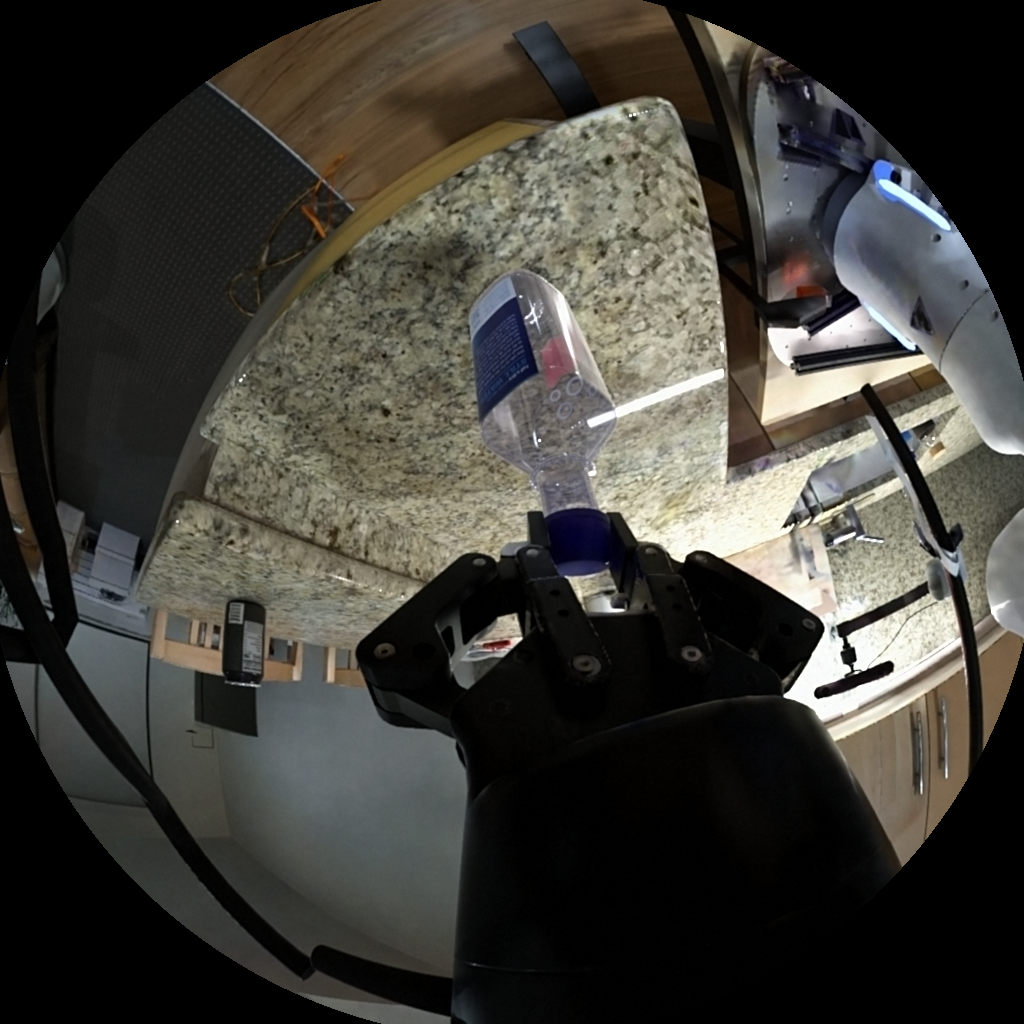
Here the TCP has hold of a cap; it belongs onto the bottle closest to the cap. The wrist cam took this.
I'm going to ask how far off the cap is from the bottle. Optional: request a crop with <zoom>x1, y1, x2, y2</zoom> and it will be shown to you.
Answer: <zoom>520, 480, 640, 600</zoom>
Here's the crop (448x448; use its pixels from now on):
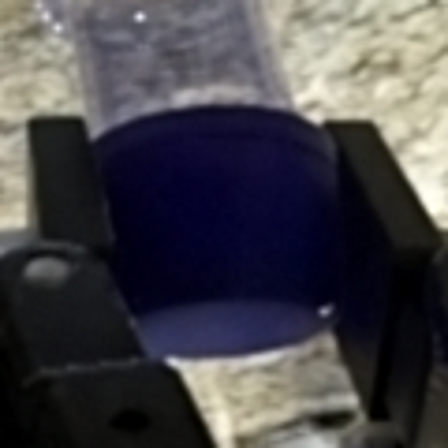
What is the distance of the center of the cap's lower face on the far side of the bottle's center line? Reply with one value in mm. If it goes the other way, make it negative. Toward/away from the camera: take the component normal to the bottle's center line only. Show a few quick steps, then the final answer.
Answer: Leading end at (205, 158), bottle at (194, 129)
Gap along the axis ≈ 2.8 mm
Pushed straight on, it lands at (200, 137)
Its miss has a component of 9.2 px further from the camera
Scale that way ≈ 3.5 px/mm
Offset = 9.2 / 3.5 = 2.6 mm
Answer: 2.6
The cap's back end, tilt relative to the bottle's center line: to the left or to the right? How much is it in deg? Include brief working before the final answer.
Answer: Leading end at (205, 158)
20 mm back along its center line: (216, 316)
If it were straight, that would be at (239, 312)
The difference has a component of 23.0 px to the left
At about 8.63 px/mm, that's 23.0 / 8.63 = 2.7 mm
Its back end leans asin(2.7 / 20) = 8° that way, so its leading end points to the right
Answer: 8° left
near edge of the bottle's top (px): (182, 82)
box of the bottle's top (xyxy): [91, 77, 295, 176]
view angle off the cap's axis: 67°
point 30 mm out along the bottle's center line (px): (245, 366)
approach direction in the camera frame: [-0.13, -0.88, 0.46]
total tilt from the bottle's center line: 8°
